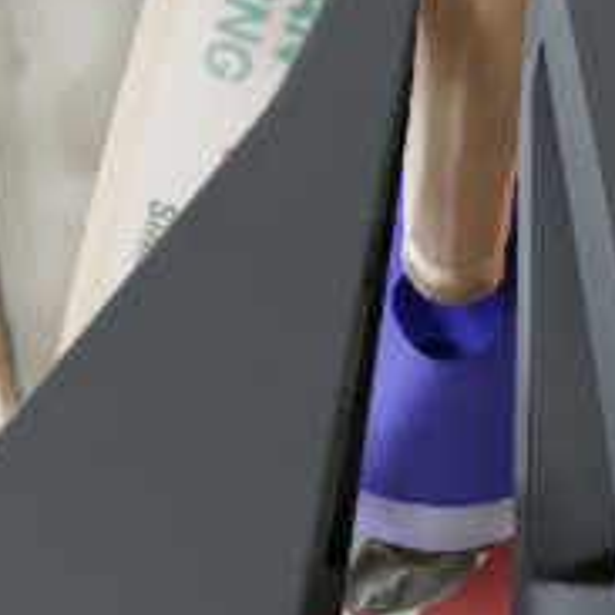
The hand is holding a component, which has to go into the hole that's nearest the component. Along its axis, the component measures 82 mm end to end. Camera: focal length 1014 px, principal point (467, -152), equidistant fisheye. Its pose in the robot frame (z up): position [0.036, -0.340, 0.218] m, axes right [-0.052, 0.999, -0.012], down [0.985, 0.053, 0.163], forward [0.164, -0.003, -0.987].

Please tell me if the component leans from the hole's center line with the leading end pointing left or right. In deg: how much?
Left, 1 degree
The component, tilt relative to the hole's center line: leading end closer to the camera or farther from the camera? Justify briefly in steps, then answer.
Leading end at (452, 263)
50 mm back along its center line: (472, 17)
If it were straight, that would be at (463, 74)
The difference has a component of 60.5 px farther from the camera
At about 7.67 px/mm, that's 60.5 / 7.67 = 7.9 mm
Its back end leans asin(7.9 / 50) = 9° that way, so its leading end points closer to the camera
Answer: Closer
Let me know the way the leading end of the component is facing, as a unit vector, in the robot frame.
[0.91, -0.01, -0.42]
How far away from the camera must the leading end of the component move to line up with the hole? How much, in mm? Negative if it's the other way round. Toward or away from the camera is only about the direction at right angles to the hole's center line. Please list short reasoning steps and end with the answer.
Leading end at (452, 263), hole at (446, 307)
Gap along the axis ≈ 4.9 mm
Pushed straight in, it lands at (451, 276)
Its miss has a component of 31.5 px farther from the camera
Scale that way ≈ 6.17 px/mm
Offset = 31.5 / 6.17 = 5.1 mm
Answer: -5.1
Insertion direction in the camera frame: [-0.04, 0.72, 0.69]
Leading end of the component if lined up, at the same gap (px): (447, 295)
